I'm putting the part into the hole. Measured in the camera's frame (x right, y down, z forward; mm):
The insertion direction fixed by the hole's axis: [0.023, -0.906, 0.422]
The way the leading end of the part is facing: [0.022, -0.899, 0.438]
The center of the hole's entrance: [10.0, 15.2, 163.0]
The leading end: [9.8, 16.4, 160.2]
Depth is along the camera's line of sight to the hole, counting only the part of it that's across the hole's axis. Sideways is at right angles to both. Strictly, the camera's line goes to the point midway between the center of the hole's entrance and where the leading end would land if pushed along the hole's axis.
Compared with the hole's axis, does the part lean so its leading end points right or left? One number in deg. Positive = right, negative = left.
0
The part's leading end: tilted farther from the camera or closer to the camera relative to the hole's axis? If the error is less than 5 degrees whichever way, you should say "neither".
neither
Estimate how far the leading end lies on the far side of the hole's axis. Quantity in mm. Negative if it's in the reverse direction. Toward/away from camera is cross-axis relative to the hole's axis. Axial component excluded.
-2
